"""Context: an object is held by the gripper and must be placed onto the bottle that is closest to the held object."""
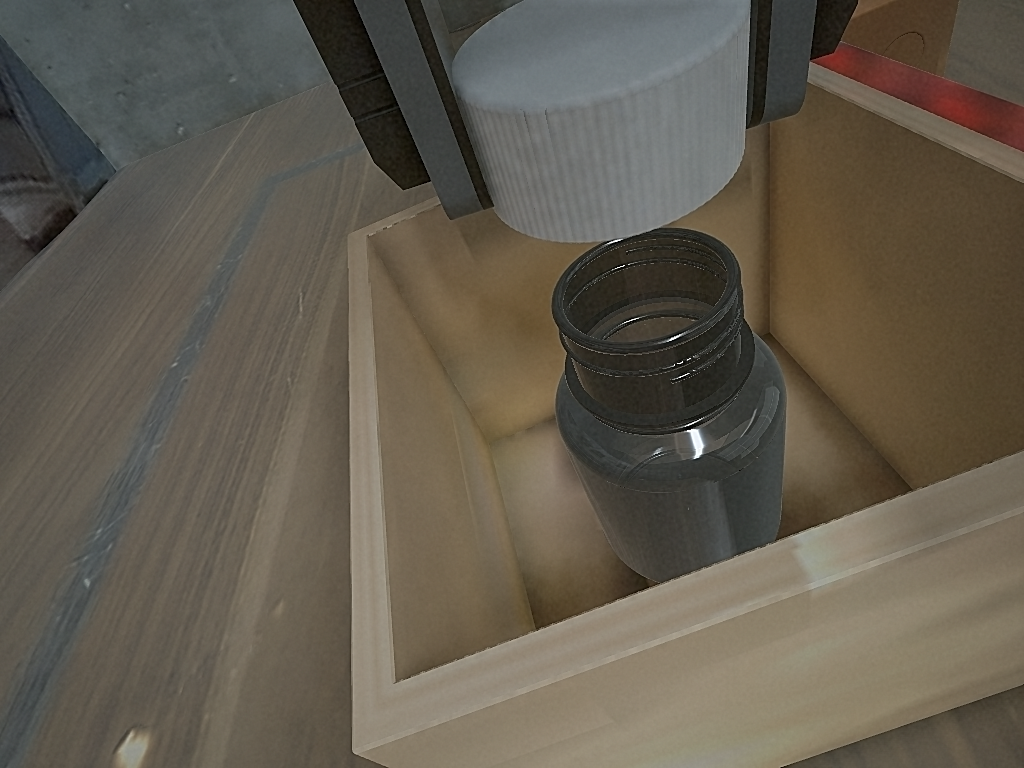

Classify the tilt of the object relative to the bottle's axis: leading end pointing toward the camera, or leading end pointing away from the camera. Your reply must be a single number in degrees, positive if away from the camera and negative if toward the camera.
+4

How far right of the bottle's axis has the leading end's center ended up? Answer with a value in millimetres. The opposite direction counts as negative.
-1

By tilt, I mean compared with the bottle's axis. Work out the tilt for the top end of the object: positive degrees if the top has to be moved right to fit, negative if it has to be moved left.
-3°

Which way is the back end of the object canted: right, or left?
It's canted right.
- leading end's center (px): (609, 161)
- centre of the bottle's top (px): (640, 281)
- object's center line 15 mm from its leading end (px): (593, 55)
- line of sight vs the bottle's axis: 52°
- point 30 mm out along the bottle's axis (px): (605, 111)
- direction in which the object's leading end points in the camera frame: [0.26, 0.61, 0.75]
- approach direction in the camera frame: [0.31, 0.65, 0.69]
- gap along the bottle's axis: 23 mm
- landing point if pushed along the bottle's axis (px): (635, 283)
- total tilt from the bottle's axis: 5°
